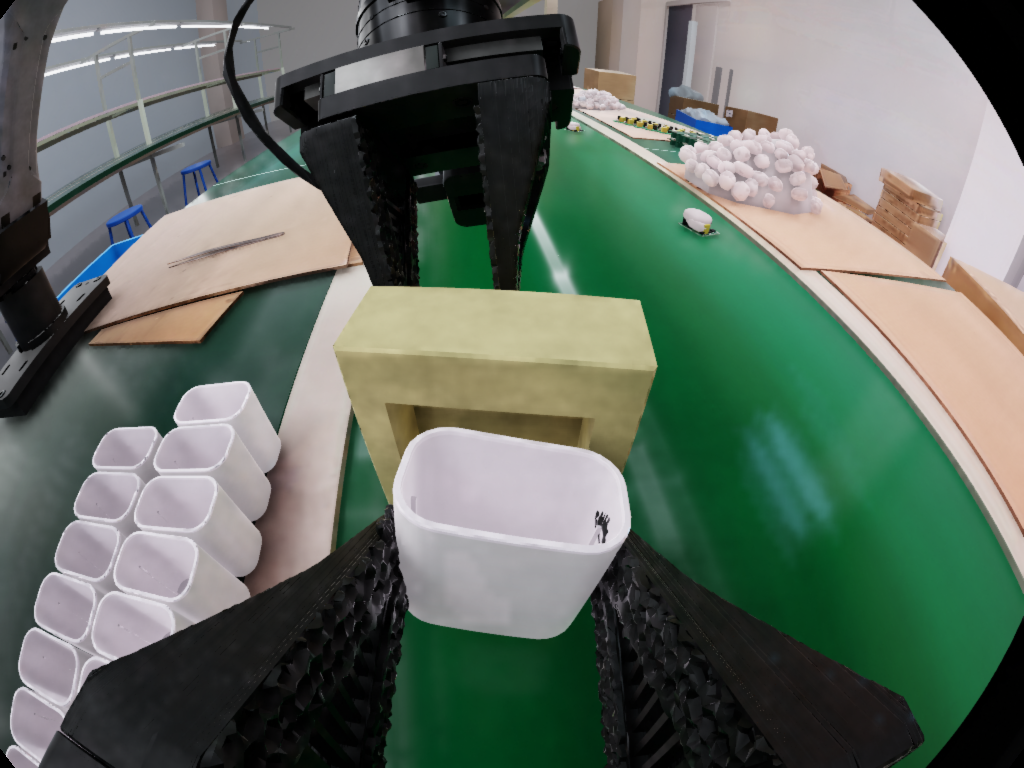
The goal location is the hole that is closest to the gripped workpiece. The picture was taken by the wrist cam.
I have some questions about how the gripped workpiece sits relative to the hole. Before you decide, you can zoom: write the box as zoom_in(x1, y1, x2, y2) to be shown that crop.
zoom_in(300, 308, 760, 768)
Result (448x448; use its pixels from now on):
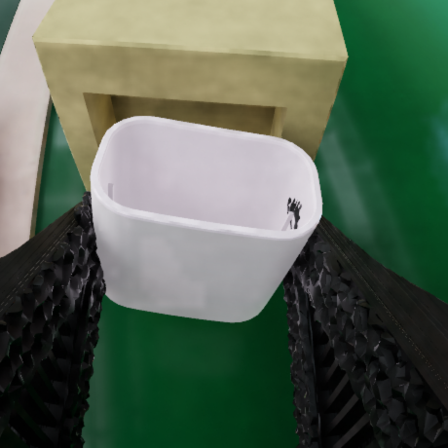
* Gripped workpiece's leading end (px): [200, 187]
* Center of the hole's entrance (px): [184, 158]
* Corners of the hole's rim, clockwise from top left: [82, 92], [287, 107], [264, 205], [111, 191]
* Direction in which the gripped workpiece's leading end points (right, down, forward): [0.07, -0.56, 0.83]
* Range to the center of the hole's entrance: 11.0 cm
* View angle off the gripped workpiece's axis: 49.8 degrees
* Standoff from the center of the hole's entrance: 8 mm
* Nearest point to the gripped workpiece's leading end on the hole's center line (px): [181, 183]
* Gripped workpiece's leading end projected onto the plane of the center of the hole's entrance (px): [203, 162]

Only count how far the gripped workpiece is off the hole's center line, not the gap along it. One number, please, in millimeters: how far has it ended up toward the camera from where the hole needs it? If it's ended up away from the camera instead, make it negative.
-1 mm

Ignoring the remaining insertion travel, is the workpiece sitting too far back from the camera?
Yes.

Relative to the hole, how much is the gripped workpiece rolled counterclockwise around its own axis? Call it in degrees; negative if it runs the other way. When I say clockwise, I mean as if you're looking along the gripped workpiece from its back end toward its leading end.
-7.7

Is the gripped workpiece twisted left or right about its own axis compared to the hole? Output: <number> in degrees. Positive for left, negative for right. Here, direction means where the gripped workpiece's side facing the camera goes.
-7.7

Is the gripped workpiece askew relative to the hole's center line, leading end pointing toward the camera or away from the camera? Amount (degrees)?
Away, 8.9 degrees

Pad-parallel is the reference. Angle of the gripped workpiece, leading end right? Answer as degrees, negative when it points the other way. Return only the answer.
+3.4

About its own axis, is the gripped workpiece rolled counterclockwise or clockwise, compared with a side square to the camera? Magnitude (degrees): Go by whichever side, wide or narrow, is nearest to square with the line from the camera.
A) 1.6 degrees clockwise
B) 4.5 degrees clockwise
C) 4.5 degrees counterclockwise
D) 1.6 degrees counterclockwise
B

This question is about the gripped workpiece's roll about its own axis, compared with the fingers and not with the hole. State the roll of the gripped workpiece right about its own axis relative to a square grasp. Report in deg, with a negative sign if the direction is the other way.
+7.0
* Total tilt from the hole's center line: 8.9 degrees
